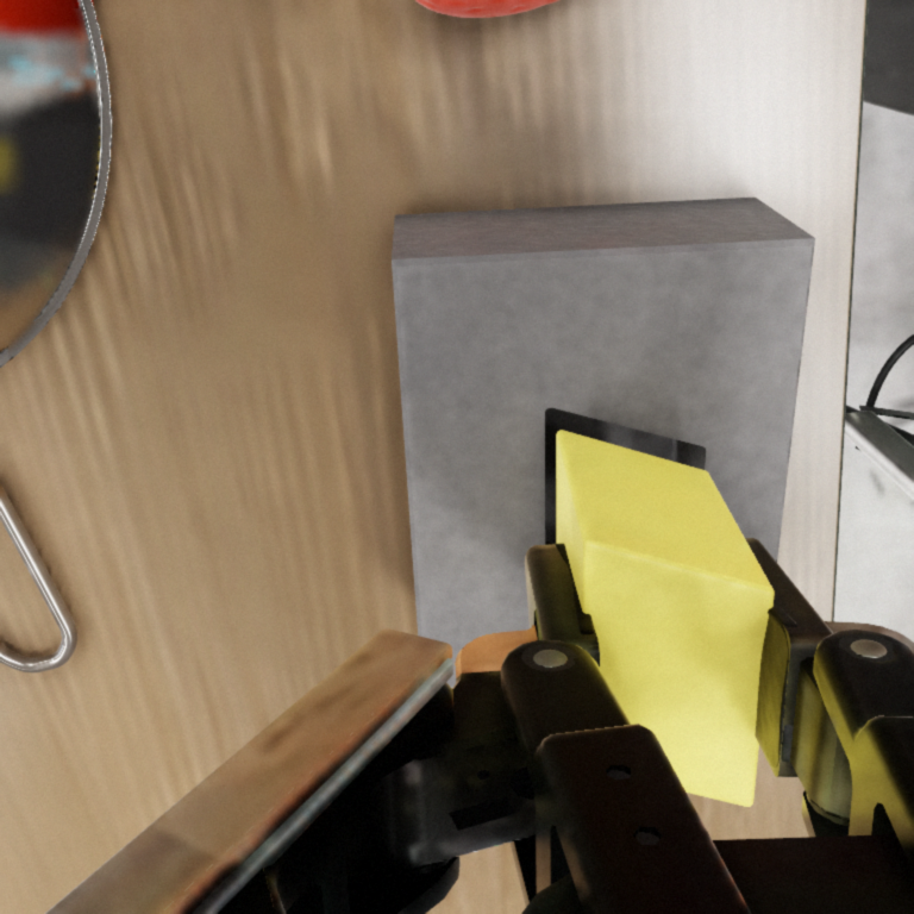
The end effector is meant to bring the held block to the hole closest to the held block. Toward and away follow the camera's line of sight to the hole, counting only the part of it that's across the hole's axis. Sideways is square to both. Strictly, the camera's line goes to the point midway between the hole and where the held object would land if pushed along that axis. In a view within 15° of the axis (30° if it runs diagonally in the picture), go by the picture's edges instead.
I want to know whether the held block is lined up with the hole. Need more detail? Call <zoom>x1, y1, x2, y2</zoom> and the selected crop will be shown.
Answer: <zoom>444, 290, 914, 760</zoom>
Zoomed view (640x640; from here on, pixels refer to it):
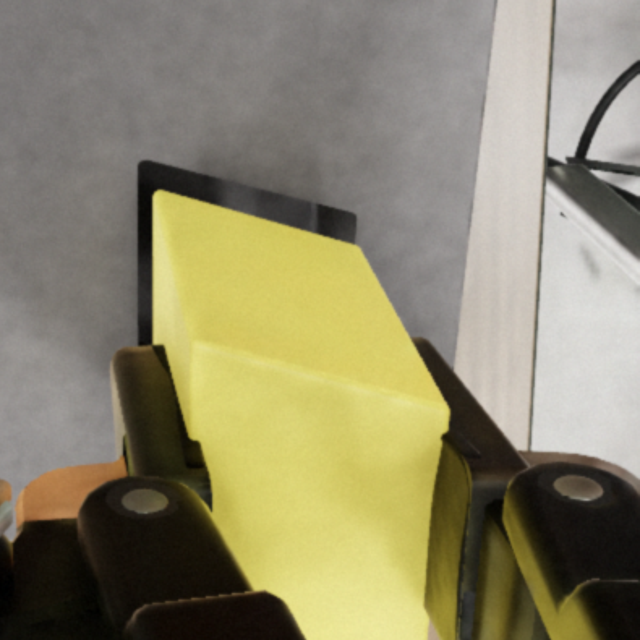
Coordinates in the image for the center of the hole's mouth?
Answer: [243, 322]
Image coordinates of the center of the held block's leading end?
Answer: [252, 350]
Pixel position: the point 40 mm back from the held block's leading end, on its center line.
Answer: [313, 534]
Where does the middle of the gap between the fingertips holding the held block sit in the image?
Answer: [270, 414]
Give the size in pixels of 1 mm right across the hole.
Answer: 7.3
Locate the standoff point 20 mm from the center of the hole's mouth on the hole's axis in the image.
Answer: [273, 402]
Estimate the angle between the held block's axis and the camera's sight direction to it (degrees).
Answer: 30.5 deg
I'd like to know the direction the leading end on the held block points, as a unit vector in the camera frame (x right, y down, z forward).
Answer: [0.00, -0.40, 0.91]
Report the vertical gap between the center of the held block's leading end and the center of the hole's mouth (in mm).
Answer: 8 mm
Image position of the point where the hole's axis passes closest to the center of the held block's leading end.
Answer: [255, 353]
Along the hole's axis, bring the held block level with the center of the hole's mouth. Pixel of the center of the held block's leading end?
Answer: [241, 320]
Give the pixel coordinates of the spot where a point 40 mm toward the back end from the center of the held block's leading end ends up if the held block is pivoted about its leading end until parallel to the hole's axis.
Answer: [325, 546]
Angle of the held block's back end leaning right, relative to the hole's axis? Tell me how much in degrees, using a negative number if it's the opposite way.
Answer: -1.0
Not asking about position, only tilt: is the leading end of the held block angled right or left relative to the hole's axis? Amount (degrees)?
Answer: Right, 1.0 deg
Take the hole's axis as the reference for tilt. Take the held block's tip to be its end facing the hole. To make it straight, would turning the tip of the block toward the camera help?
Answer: Yes
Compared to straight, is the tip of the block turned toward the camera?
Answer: No
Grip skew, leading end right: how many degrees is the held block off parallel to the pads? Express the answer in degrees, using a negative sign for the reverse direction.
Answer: 0.0
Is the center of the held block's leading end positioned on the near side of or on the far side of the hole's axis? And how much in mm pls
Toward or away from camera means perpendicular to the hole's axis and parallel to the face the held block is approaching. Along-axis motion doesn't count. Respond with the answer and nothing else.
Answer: 0 mm
